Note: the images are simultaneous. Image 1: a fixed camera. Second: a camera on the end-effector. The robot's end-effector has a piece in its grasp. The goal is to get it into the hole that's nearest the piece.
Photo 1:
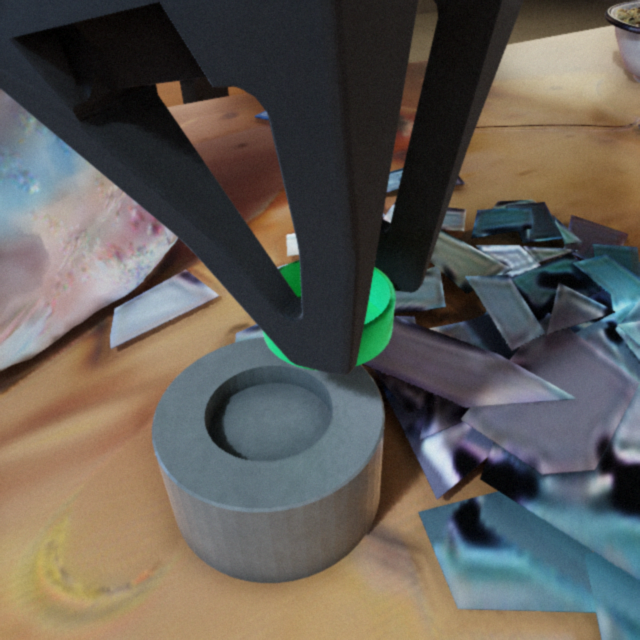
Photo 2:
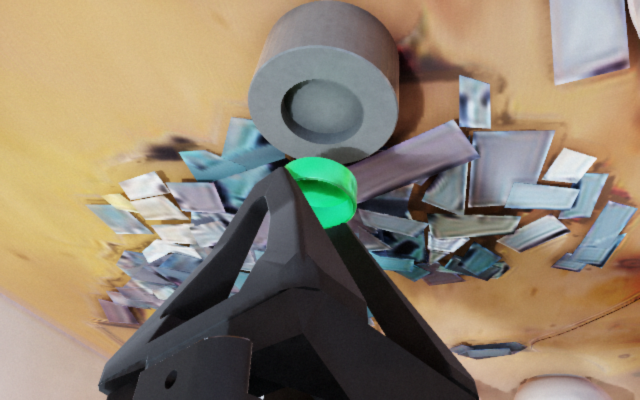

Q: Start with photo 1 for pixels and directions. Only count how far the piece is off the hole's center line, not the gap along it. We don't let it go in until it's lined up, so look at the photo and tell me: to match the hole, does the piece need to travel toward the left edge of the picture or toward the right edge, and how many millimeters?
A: Toward the left edge, 15.1 mm

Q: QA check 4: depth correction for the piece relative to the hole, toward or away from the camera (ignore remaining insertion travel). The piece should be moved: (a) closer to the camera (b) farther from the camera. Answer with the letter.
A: a

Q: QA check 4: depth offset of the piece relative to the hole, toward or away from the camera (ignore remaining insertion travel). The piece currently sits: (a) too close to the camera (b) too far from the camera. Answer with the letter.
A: b
